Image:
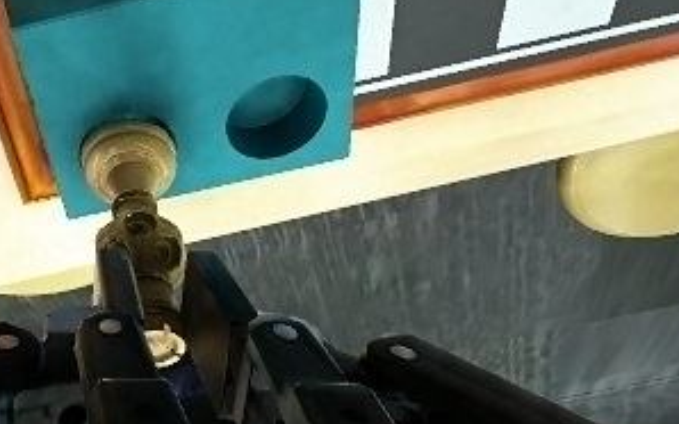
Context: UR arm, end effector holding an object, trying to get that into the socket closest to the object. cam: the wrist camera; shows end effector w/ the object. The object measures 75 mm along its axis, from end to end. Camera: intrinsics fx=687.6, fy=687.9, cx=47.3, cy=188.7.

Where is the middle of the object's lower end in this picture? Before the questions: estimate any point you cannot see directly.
(127, 156)
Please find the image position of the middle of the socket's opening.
(126, 153)
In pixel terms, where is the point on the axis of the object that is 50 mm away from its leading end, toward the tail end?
(142, 273)
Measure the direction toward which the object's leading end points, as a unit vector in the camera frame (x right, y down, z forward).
[0.00, -0.66, 0.75]
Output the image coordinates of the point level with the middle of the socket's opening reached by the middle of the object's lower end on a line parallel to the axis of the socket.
(124, 143)
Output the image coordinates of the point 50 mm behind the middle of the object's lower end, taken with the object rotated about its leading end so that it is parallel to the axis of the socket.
(157, 271)
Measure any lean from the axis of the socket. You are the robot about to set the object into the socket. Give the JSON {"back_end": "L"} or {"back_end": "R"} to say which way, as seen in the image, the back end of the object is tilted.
{"back_end": "L"}
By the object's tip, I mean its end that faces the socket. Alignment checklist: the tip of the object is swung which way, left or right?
right
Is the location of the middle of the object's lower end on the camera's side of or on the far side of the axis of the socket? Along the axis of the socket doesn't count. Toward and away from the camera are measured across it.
camera's side
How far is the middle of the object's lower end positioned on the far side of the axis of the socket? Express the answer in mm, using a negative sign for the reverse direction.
-4.4
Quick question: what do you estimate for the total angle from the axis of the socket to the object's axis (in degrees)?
4 deg
